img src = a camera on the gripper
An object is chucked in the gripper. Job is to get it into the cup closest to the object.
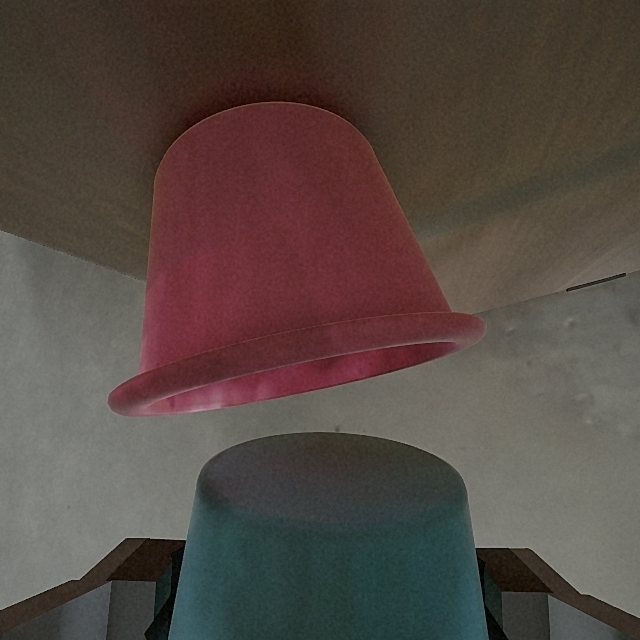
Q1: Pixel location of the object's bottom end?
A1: (330, 461)
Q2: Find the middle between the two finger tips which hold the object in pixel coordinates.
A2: (326, 571)
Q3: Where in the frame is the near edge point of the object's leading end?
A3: (337, 530)
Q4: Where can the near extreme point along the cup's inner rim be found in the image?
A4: (302, 363)
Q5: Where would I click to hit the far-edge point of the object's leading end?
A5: (327, 430)
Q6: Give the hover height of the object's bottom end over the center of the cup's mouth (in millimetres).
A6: 17.5 mm
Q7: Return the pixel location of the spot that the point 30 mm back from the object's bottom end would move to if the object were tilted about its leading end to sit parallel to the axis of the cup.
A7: (361, 617)
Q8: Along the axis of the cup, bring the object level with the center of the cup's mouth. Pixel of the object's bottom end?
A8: (314, 385)
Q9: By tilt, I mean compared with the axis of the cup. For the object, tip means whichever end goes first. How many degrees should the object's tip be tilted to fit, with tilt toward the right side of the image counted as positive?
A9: -13°
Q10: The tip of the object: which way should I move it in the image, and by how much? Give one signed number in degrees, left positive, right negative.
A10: 13°
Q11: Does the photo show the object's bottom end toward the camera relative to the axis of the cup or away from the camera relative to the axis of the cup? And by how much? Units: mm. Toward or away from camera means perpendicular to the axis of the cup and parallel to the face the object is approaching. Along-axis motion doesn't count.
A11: Unclear from this view: somewhere between 1.0 mm away and 13.0 mm away. I'd look again from closer, or from another side.
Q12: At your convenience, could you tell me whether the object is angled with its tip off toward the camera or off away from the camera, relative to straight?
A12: Toward
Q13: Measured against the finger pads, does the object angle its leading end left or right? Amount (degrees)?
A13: 0°
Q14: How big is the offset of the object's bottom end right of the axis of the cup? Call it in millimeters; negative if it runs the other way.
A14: 1.3
